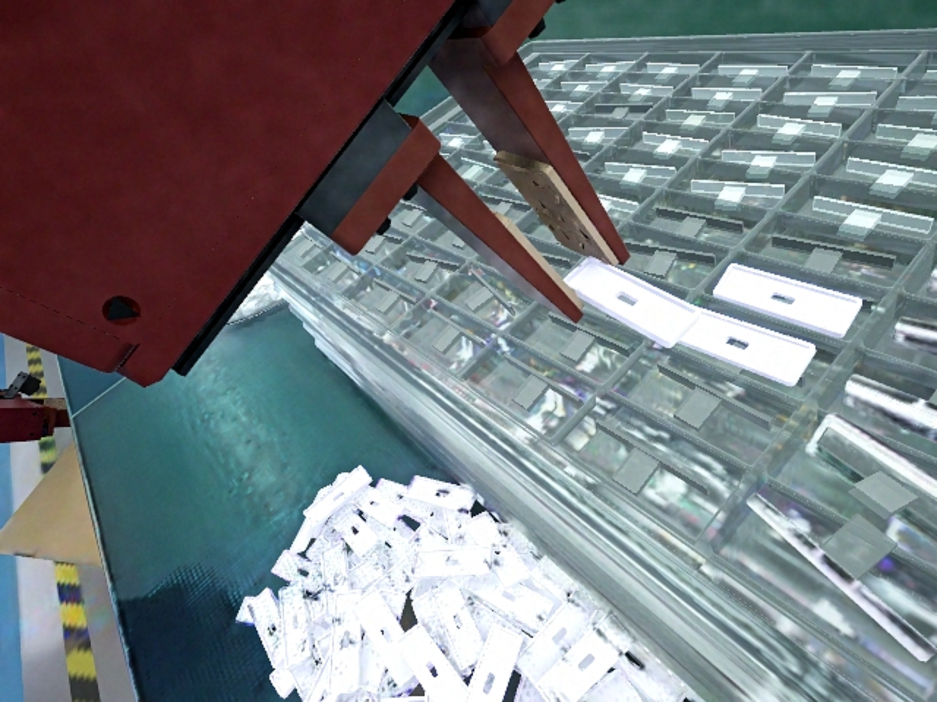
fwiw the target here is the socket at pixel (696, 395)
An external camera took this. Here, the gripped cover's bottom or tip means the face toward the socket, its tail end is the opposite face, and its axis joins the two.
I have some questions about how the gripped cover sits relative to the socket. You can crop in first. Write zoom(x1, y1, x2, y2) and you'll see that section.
zoom(390, 140, 810, 560)
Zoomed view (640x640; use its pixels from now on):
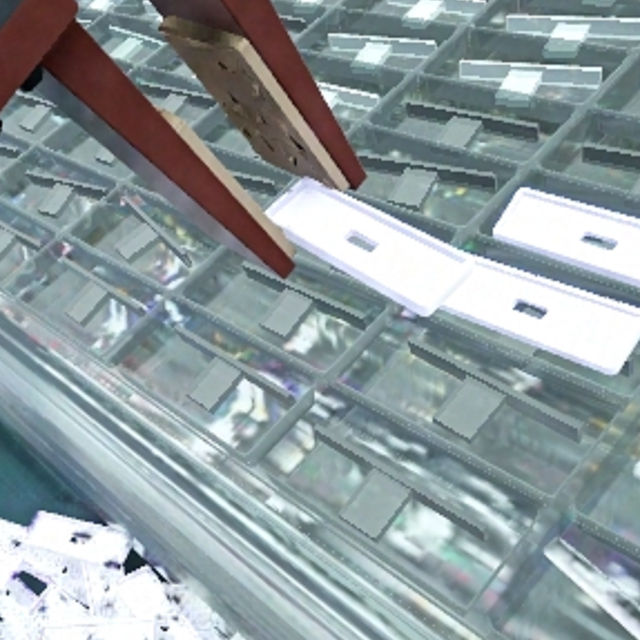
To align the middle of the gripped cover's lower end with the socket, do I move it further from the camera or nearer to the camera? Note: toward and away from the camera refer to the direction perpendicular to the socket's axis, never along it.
nearer
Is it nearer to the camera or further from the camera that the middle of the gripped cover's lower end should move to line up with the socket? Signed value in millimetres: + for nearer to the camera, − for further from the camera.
+13.1
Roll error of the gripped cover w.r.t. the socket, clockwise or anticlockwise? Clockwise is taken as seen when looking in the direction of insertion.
clockwise
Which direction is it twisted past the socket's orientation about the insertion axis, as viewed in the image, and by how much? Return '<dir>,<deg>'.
clockwise,5
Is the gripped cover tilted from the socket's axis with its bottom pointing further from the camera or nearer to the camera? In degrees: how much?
further, 5°
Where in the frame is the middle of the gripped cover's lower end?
(361, 247)
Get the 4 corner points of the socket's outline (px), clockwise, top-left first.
(401, 306), (625, 403), (552, 496), (334, 377)
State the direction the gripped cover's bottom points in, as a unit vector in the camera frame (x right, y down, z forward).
[0.34, 0.59, 0.74]
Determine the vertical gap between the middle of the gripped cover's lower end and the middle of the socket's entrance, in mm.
24.5 mm
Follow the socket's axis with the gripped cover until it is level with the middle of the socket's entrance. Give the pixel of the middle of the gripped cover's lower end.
(375, 338)
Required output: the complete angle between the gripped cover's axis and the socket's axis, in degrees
5°
